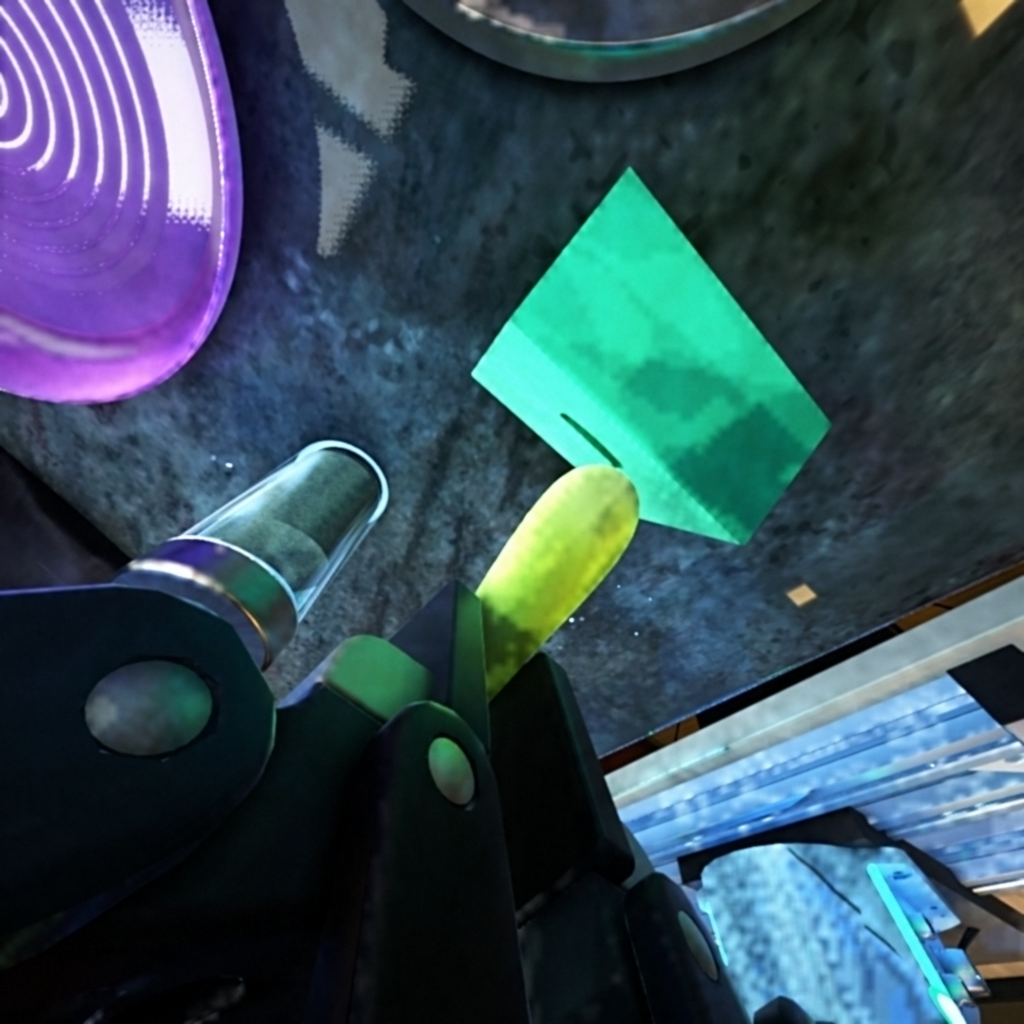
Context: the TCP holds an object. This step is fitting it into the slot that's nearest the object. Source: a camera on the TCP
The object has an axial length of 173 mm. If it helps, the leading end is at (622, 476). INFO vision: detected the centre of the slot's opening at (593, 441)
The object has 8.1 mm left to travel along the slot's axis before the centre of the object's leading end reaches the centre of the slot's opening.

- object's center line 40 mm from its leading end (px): (509, 629)
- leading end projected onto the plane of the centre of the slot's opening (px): (645, 446)

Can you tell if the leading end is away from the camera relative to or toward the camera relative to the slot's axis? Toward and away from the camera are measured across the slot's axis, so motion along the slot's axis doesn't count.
toward

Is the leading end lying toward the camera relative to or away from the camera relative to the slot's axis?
toward

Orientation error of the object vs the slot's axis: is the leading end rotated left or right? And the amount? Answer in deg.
0°

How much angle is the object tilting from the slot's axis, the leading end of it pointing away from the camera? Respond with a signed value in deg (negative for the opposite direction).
6

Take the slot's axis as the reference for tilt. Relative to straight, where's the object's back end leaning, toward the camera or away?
It's leaning toward the camera.
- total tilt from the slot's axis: 6°
